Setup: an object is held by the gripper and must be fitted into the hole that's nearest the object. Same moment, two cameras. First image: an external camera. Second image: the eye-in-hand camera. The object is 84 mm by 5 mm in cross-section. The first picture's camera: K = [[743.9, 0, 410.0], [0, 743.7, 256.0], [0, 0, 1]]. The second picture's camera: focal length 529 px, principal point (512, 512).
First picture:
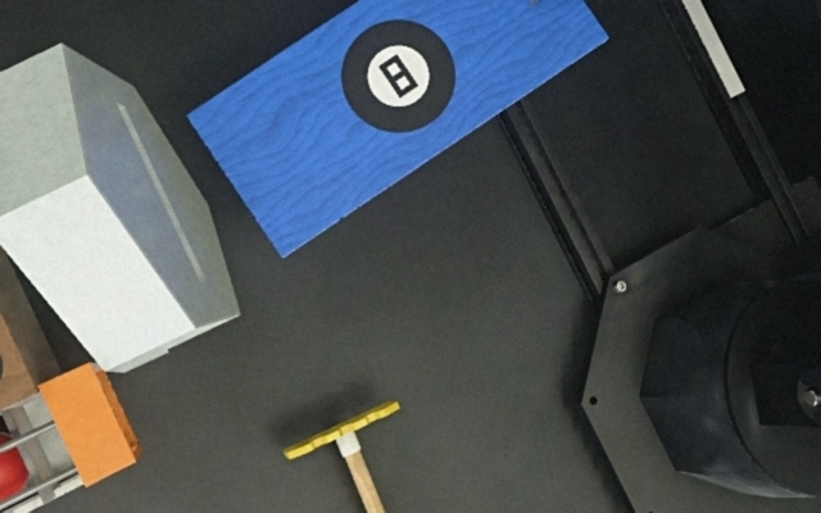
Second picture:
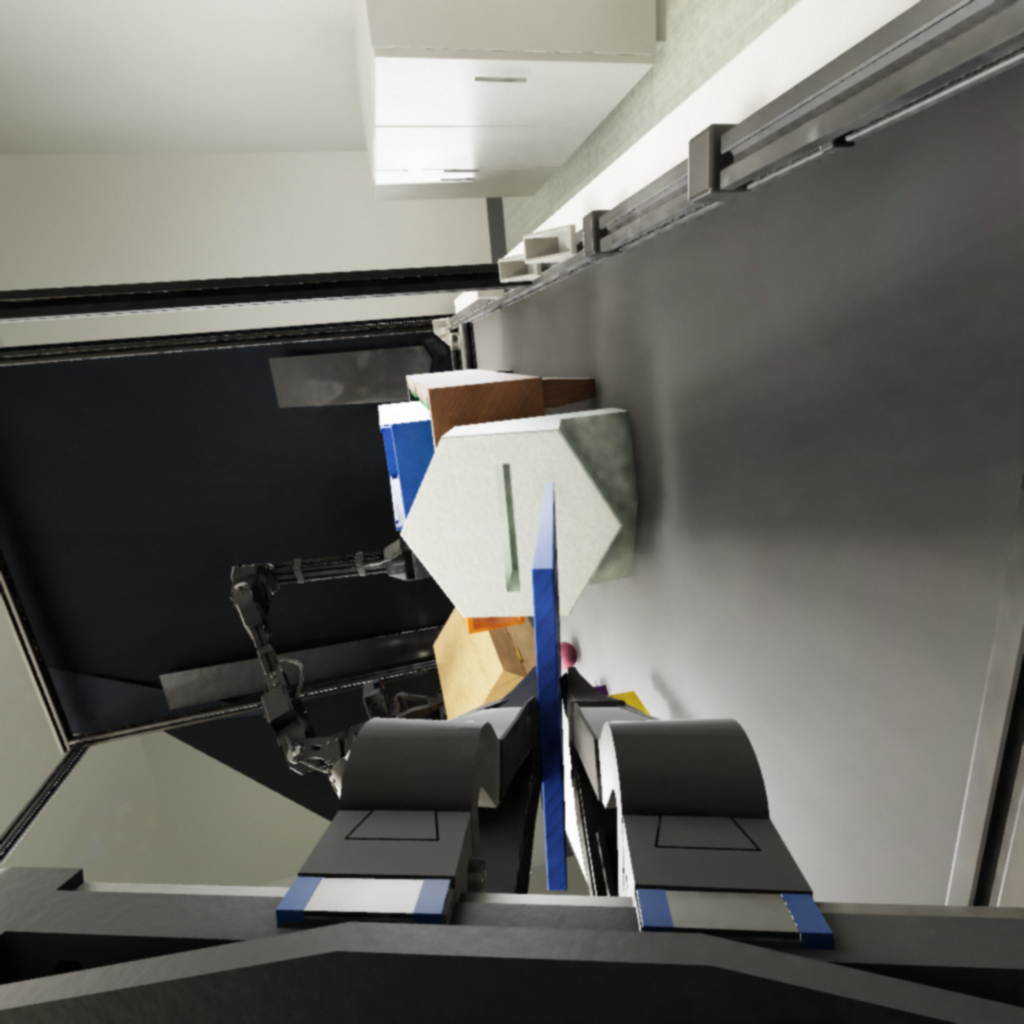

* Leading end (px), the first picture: (234, 186)
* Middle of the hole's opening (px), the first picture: (161, 192)
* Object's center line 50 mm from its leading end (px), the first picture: (319, 130)
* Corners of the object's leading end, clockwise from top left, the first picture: (185, 115), (188, 117), (283, 258), (281, 257)
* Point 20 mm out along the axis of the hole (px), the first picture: (201, 173)
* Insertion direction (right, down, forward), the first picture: [-0.90, 0.43, 0.01]
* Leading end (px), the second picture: (552, 551)
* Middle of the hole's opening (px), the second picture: (508, 530)
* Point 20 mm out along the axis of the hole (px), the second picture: (504, 541)
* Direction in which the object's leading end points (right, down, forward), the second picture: [0.08, -0.16, 0.98]
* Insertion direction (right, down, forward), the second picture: [0.11, -0.31, 0.94]
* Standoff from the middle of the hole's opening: 25.3 mm
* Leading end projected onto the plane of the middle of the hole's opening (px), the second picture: (554, 536)
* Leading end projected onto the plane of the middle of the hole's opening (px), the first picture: (188, 209)
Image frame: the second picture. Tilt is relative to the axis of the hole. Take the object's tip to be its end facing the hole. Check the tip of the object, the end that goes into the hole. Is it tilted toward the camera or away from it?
Away from it
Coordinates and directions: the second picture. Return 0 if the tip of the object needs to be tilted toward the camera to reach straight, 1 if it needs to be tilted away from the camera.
0
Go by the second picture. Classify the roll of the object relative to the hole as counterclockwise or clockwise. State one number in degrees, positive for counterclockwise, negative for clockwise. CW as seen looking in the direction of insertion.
-1
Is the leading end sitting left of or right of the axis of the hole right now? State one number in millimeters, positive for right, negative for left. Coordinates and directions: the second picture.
+30.1
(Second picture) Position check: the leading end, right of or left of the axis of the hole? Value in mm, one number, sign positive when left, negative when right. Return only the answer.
-30.1
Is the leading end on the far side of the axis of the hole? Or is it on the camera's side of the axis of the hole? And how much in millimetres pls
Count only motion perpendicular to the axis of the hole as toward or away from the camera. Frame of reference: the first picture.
Far side, 27.7 mm
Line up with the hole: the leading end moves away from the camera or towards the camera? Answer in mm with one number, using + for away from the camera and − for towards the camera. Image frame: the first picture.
-27.7
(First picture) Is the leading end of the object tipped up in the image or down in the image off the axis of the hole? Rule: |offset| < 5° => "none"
Down
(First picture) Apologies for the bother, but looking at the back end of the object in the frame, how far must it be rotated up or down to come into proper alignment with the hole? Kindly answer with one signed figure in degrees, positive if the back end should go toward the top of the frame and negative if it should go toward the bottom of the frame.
-8°
